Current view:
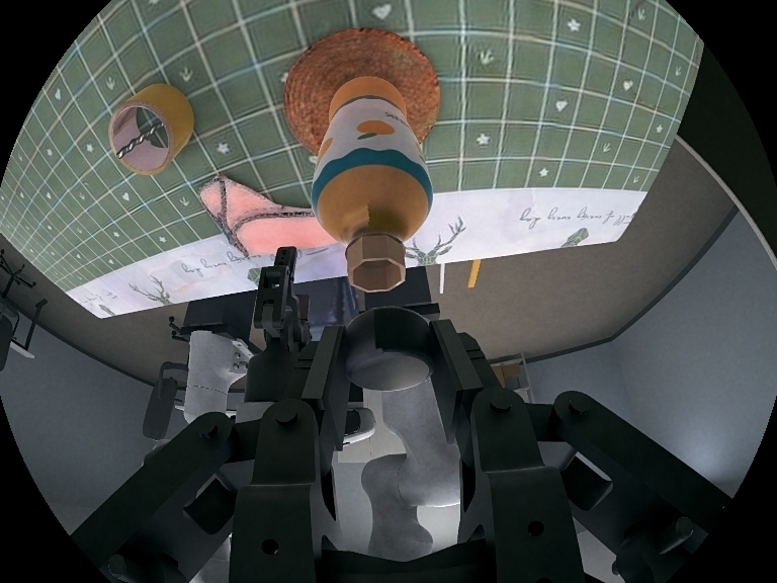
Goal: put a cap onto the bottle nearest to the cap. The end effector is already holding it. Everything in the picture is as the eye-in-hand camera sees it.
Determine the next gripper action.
Swing the cap's back end 13° farther from the camera, pivoting on its leading end. Move the cap 3 mm left. Then push it straight on.
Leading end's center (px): (387, 331)
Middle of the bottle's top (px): (376, 276)
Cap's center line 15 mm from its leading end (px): (390, 367)
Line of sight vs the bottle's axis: 55°
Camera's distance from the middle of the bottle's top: 11.2 cm
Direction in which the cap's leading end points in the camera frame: [-0.06, -0.71, 0.70]
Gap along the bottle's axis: 24 mm
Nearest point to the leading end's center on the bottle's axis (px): (380, 332)
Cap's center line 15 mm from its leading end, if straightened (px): (390, 371)
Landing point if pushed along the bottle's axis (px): (382, 275)
